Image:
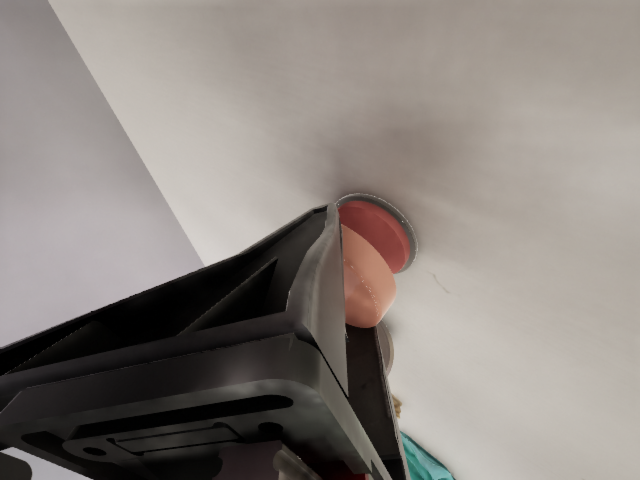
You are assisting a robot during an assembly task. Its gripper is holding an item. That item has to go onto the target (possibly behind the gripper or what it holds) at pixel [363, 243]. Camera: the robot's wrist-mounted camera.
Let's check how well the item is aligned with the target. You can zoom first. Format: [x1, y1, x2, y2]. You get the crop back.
[270, 170, 490, 390]
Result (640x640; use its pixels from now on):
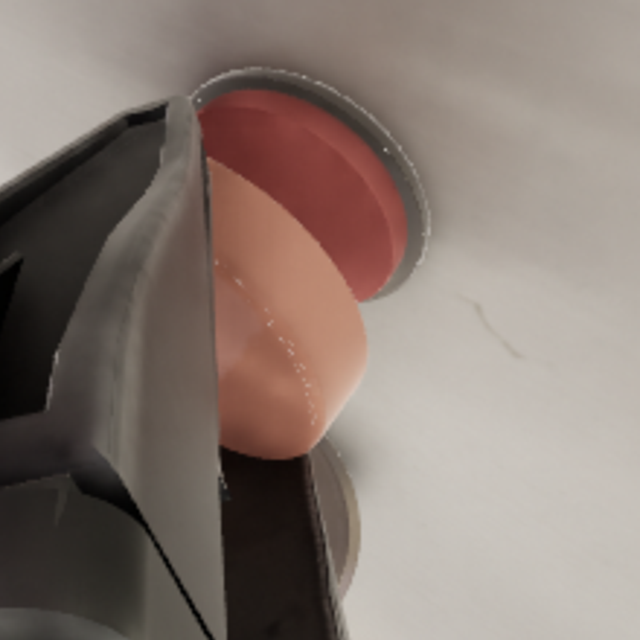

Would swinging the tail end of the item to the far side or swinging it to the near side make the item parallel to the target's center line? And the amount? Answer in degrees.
near side, 1 deg

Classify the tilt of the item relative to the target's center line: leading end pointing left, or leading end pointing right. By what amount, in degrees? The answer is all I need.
right, 1 deg

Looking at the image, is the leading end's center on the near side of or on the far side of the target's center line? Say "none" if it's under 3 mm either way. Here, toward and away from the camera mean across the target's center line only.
near side
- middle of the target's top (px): [272, 214]
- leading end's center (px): [213, 281]
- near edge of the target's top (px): [332, 146]
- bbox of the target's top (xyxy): [171, 106, 393, 309]
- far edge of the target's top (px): [228, 265]
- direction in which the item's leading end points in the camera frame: [0.62, -0.60, 0.51]
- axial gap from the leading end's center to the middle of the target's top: 24.1 mm
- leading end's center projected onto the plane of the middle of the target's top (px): [287, 195]
